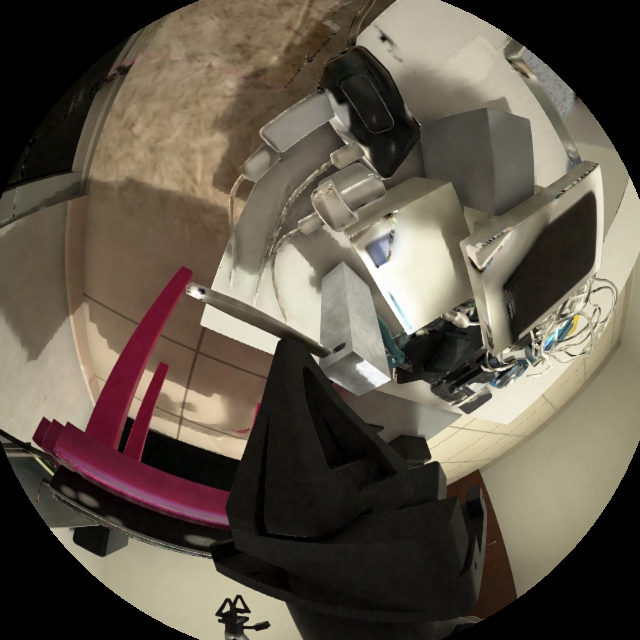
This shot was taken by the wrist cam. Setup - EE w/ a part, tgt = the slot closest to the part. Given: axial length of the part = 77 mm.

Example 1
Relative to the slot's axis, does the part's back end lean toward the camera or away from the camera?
toward
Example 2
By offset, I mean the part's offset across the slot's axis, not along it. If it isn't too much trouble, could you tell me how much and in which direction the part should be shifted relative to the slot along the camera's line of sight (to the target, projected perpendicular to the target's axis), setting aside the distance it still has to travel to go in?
2 mm toward the camera
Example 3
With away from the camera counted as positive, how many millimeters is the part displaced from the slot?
2 mm
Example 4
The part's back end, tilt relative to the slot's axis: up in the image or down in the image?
down
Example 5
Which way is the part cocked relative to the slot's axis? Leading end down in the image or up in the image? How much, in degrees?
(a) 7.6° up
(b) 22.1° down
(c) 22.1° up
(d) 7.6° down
a
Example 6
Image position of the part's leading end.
[328, 354]
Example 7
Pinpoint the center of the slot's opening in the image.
[339, 348]
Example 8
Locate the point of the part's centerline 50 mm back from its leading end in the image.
[242, 313]
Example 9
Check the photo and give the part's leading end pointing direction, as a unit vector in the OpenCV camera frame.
[0.74, 0.42, 0.52]
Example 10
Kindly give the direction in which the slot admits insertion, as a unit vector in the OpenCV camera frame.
[0.71, 0.55, 0.44]
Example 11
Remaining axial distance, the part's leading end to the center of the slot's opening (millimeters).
2 mm
